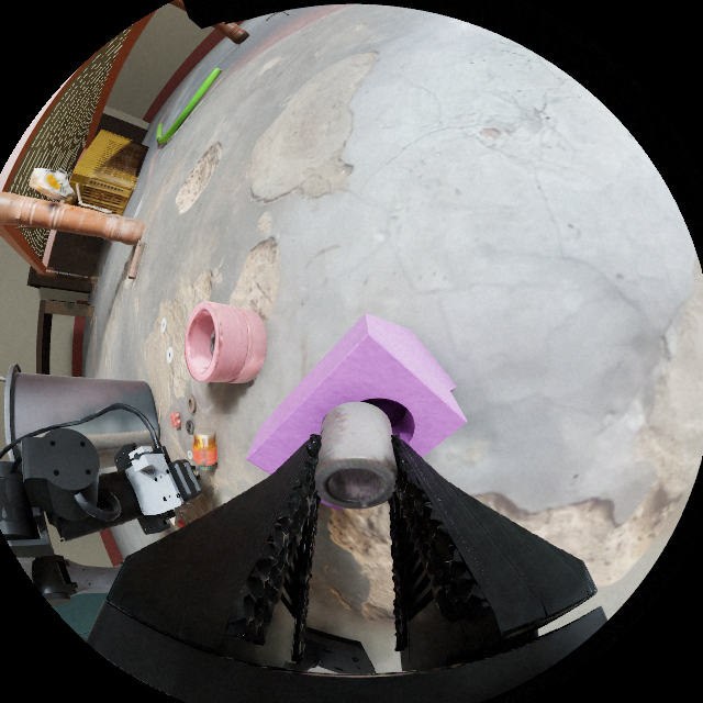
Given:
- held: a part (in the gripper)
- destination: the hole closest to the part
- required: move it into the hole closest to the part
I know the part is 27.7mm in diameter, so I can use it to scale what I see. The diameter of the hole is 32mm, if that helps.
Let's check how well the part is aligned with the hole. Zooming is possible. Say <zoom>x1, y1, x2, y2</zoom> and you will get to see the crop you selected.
<zoom>240, 310, 470, 540</zoom>
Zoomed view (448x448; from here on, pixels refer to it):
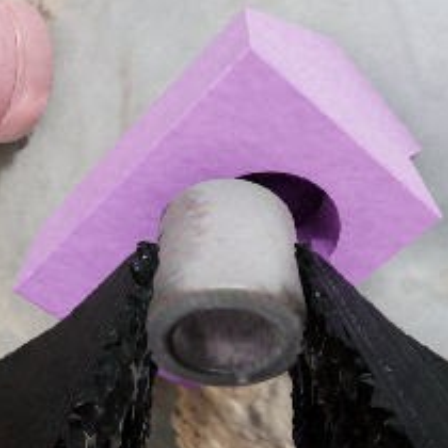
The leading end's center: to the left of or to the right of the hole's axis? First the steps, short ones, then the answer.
Leading end at (226, 232), hole at (265, 235)
Gap along the axis ≈ 1.1 mm
Pushed straight in, it lands at (226, 228)
Its miss has a component of 38.2 px to the left
Scale that way ≈ 4.83 px/mm
Offset = 38.2 / 4.83 = 7.9 mm
Answer: Left
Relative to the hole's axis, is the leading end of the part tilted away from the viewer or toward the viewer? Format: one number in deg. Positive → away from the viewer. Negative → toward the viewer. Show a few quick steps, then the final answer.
Leading end at (226, 232)
20 mm back along its center line: (226, 303)
If it were straight, that would be at (226, 302)
The difference has a component of 1.1 px away from the viewer
At about 3.83 px/mm, that's 1.1 / 3.83 = 0.3 mm
Its back end leans asin(0.3 / 20) = 1° that way, so its leading end points toward the viewer
Answer: -1
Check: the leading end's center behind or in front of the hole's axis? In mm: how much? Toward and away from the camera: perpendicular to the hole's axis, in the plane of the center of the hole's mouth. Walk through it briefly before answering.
Leading end at (226, 232), hole at (265, 235)
Gap along the axis ≈ 1.1 mm
Pushed straight in, it lands at (226, 228)
Its miss has a component of 9.1 px toward the viewer
Scale that way ≈ 3.7 px/mm
Offset = 9.1 / 3.7 = 2.5 mm
Answer: In front, 2.5 mm
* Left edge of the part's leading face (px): (159, 234)
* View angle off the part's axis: 40°
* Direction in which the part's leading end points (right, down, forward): [0.01, -0.40, 0.92]
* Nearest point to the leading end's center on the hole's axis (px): (265, 238)
